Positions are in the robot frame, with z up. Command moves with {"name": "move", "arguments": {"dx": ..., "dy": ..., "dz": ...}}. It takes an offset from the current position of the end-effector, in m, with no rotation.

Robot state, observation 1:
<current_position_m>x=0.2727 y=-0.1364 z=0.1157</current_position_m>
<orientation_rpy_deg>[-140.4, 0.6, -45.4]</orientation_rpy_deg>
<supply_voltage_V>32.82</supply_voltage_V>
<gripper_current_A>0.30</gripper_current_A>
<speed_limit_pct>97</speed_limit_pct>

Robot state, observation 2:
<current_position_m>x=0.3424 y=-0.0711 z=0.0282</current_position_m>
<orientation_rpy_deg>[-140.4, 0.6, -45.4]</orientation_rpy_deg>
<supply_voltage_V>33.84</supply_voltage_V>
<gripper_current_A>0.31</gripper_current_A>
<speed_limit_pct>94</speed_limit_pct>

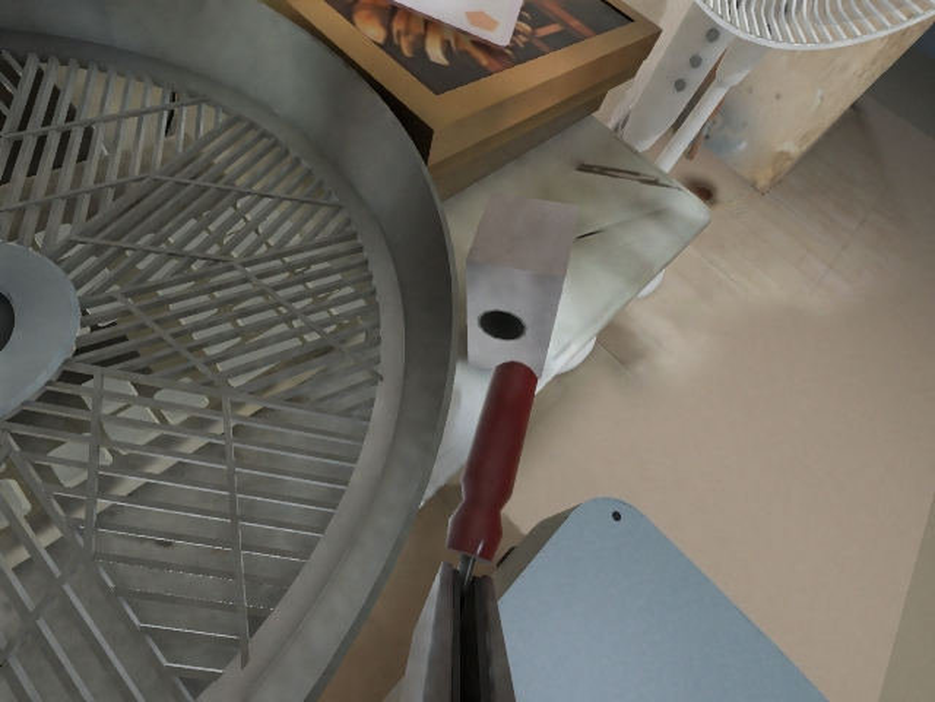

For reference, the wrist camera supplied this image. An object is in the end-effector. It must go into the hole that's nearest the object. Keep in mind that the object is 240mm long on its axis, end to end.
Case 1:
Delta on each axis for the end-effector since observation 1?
x=0.0697 y=0.0653 z=-0.0875
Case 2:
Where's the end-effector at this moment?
x=0.3424 y=-0.0711 z=0.0282
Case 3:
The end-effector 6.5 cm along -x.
{"name": "move", "arguments": {"dx": -0.0650, "dy": 0.0000, "dz": 0.0000}}
